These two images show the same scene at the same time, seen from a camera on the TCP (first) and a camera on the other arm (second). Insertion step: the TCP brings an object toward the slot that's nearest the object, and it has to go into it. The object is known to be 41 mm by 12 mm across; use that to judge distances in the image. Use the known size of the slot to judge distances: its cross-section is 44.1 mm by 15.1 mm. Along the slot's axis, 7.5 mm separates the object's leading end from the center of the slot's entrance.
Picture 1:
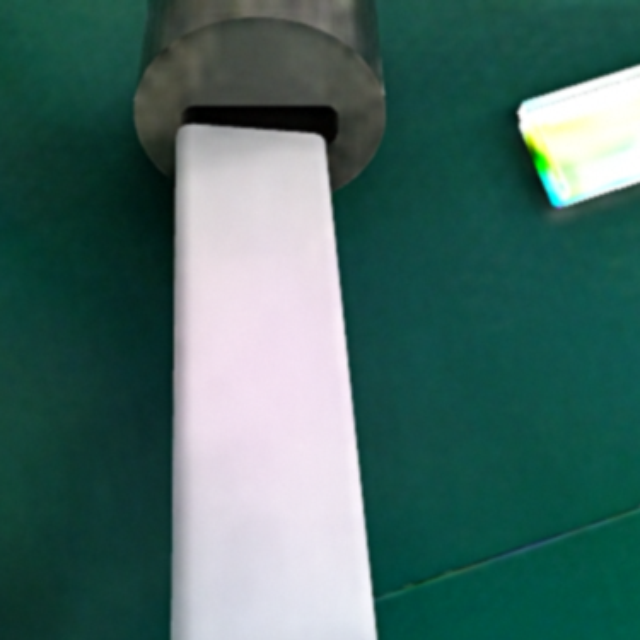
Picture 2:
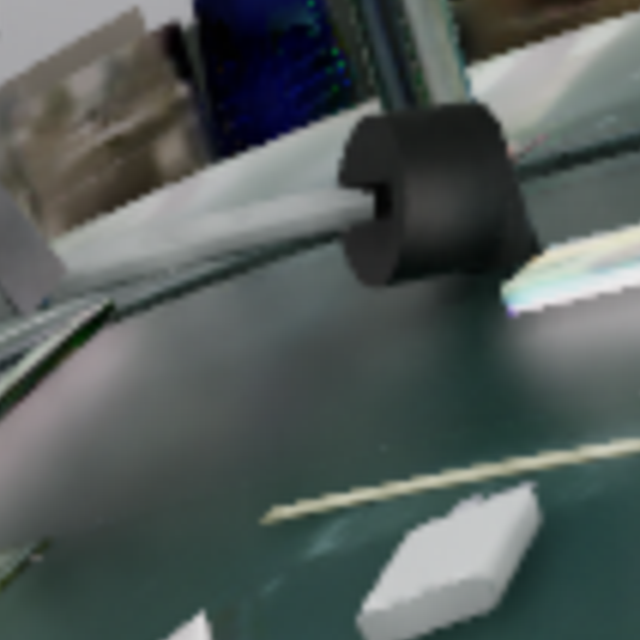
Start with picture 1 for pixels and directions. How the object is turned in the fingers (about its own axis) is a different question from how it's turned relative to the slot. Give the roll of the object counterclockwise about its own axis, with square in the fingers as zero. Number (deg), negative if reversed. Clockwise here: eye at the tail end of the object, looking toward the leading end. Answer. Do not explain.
-10

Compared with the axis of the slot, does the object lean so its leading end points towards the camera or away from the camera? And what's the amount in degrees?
Towards, 1°

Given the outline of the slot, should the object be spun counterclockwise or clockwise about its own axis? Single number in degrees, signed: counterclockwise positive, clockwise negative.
9

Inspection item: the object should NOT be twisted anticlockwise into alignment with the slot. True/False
False

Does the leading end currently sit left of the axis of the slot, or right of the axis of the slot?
Left

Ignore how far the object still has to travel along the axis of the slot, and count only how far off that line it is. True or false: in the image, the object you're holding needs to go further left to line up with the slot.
False

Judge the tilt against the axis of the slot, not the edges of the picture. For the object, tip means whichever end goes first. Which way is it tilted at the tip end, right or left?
left

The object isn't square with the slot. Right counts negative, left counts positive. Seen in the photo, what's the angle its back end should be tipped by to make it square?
3°
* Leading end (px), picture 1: (250, 144)
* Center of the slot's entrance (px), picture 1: (260, 126)
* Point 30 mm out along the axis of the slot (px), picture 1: (258, 207)
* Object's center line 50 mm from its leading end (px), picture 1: (258, 294)
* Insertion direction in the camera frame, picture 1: [0.01, -0.86, 0.51]
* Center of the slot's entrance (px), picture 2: (369, 202)
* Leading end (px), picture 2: (351, 204)
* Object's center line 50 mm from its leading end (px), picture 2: (247, 228)
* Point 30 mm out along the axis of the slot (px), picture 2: (306, 214)
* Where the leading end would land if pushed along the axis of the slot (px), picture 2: (366, 201)
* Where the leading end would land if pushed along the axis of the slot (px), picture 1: (251, 125)

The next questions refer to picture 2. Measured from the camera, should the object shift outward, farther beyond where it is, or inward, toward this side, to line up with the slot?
Inward

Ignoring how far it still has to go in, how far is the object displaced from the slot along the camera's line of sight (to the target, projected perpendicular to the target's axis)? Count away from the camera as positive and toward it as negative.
+2.4 mm
